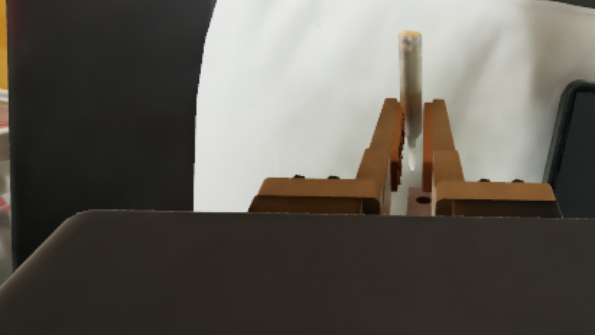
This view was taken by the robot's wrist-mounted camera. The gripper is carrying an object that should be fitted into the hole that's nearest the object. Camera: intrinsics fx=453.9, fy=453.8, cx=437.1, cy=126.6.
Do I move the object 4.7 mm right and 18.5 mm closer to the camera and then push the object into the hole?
Not yet. That move goes the wrong way. Move the object 4.7 mm right and 18.5 mm farther from the camera. Then guide it straight in.
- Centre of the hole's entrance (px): [423, 200]
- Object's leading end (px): [412, 170]
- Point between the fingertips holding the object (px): [414, 115]
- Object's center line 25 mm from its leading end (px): [411, 118]
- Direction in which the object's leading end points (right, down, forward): [-0.02, 0.80, 0.60]
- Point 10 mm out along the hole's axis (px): [423, 184]
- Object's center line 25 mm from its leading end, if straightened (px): [411, 116]
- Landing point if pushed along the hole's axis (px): [413, 230]
